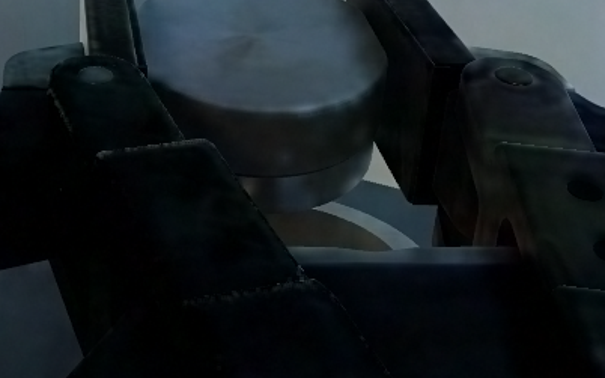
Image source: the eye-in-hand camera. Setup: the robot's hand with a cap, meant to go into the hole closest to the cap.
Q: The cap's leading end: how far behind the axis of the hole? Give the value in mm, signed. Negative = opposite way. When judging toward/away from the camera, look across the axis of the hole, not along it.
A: -3.4
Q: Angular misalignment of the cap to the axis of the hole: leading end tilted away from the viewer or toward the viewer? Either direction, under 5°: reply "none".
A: away
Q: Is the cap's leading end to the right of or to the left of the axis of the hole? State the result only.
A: left
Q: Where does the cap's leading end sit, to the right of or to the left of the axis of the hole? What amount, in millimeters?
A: left, 5.7 mm
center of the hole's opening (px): [275, 256]
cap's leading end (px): [247, 133]
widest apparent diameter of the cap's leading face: 246 px
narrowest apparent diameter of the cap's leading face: 144 px
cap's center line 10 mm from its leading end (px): [250, 79]
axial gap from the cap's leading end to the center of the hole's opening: 22.0 mm
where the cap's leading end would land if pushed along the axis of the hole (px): [239, 262]
